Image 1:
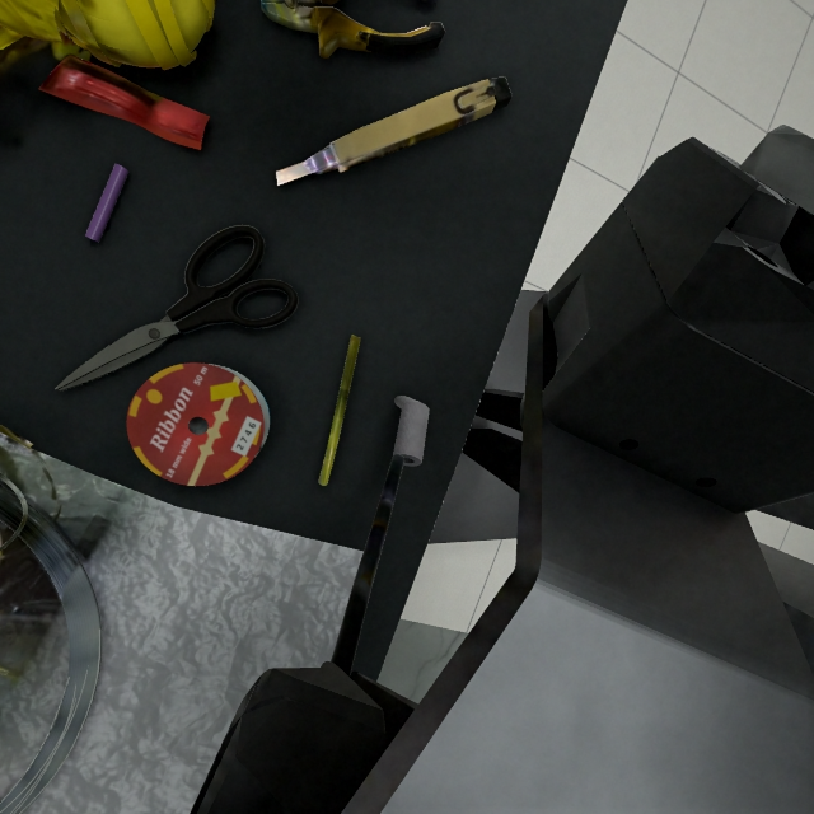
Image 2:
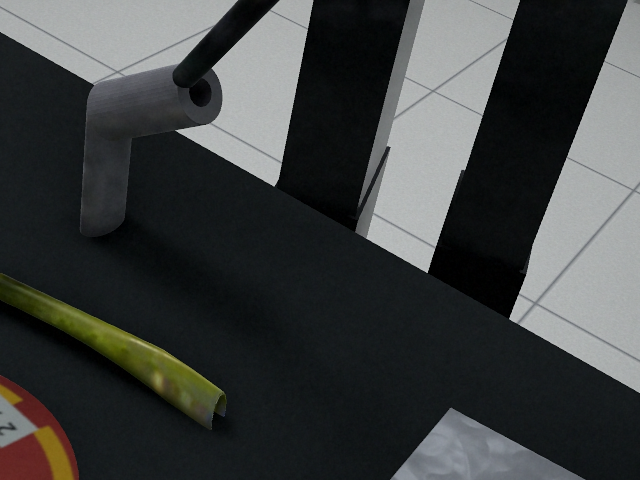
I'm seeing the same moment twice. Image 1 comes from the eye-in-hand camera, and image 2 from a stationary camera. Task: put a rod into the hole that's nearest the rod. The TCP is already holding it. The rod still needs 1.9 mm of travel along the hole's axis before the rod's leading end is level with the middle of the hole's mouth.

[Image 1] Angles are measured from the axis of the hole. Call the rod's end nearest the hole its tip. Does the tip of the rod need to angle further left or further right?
Further left
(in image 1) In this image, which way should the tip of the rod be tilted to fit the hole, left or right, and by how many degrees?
Left, 3 degrees
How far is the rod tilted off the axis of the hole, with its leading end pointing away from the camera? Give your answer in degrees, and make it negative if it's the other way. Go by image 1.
23
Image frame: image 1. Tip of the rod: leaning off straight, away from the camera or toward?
Away
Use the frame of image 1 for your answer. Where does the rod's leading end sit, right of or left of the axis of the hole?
Left
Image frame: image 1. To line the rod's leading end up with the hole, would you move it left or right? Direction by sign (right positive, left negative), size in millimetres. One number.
5.2
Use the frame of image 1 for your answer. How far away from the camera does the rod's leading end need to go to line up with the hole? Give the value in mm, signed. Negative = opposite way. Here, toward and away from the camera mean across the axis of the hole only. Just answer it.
7.6
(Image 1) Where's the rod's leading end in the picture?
[399, 457]
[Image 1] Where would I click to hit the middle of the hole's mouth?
[407, 460]
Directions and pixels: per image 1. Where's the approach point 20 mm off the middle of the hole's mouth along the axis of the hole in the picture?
[401, 492]
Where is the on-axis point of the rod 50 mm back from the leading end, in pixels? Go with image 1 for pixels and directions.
[379, 529]
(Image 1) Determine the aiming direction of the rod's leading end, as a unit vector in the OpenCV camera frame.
[0.17, -0.56, 0.81]
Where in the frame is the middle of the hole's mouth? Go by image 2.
[200, 92]
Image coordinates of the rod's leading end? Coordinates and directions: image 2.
[182, 79]
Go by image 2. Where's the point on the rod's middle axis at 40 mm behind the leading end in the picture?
[251, 8]
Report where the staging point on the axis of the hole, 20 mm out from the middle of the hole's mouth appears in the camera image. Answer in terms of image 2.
[253, 81]
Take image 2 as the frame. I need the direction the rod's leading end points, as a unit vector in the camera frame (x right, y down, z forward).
[-0.52, 0.32, 0.79]
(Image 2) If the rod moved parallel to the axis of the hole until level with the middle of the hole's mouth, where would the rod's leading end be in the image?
[177, 80]
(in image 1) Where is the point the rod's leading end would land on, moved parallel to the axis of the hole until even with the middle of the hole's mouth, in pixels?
[399, 454]
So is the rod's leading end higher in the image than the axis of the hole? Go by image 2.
Yes
